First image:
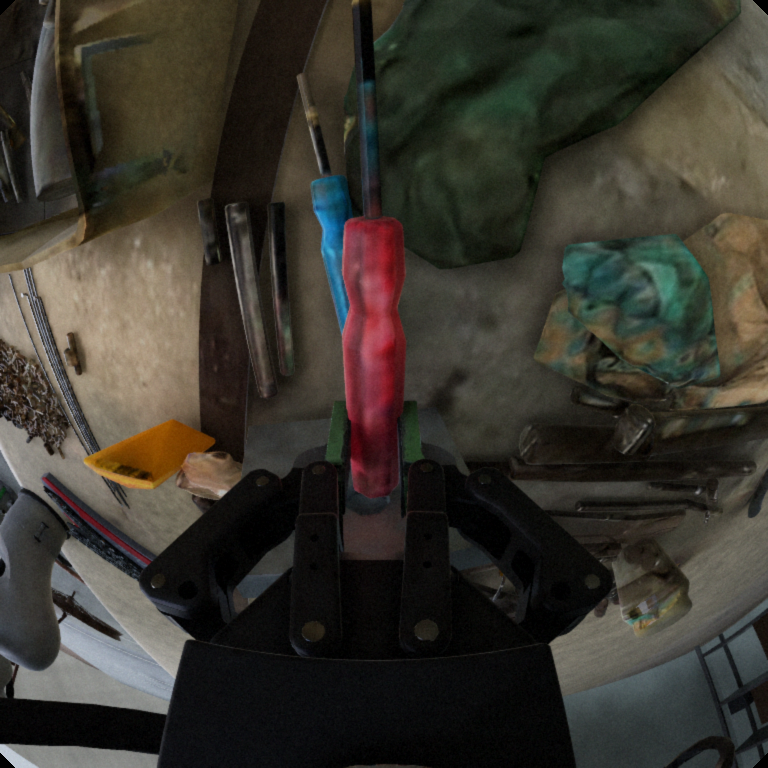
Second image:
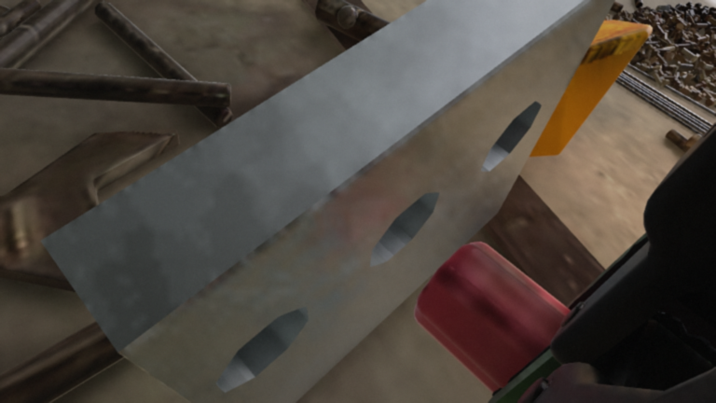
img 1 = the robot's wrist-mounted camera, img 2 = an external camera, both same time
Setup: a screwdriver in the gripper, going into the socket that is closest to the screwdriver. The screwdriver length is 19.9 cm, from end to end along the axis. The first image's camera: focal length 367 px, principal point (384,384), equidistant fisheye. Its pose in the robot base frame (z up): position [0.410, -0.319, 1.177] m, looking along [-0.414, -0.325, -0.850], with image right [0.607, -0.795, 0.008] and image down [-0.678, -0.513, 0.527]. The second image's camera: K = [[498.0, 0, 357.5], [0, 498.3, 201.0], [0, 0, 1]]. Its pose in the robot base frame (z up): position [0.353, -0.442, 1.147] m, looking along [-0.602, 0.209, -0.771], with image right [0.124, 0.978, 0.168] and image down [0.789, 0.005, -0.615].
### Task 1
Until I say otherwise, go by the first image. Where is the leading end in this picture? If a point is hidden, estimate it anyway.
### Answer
(375,482)
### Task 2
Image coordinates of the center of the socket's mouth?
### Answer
(366,497)
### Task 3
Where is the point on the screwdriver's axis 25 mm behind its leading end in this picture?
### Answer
(374,447)
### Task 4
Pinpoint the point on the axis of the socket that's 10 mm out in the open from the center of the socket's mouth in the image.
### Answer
(366,484)
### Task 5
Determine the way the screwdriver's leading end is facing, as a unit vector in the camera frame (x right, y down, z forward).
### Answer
[0.00, 0.82, 0.57]
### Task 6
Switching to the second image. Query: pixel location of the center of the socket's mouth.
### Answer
(404,229)
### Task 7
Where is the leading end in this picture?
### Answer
(442,275)
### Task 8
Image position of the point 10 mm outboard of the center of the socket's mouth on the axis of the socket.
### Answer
(434,256)
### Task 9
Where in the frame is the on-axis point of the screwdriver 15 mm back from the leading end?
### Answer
(494,319)
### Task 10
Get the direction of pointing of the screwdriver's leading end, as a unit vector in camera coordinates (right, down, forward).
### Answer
[-0.70, -0.59, 0.39]
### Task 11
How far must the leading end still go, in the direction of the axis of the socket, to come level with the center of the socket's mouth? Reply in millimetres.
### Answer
15.3 mm
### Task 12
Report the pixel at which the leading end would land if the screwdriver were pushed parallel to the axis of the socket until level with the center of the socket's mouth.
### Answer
(395,231)
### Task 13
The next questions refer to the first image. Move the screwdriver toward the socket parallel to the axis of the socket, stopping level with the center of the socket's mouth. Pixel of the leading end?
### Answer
(375,501)
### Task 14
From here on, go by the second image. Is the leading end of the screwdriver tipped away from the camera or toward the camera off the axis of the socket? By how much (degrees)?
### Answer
2° away
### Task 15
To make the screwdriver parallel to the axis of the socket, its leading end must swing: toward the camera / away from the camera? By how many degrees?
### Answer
2° toward
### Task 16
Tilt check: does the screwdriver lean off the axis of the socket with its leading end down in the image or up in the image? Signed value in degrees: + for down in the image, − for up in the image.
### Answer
2
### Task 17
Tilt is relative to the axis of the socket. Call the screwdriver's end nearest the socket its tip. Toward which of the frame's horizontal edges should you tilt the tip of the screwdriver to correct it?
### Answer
Toward the top edge
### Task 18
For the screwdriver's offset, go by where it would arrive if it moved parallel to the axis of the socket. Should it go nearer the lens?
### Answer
No
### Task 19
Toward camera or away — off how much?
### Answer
5.4 mm toward the camera.
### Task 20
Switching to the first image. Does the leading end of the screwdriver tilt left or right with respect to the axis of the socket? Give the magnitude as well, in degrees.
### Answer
1° right
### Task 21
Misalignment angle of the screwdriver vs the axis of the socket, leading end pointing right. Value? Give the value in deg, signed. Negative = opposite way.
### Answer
1
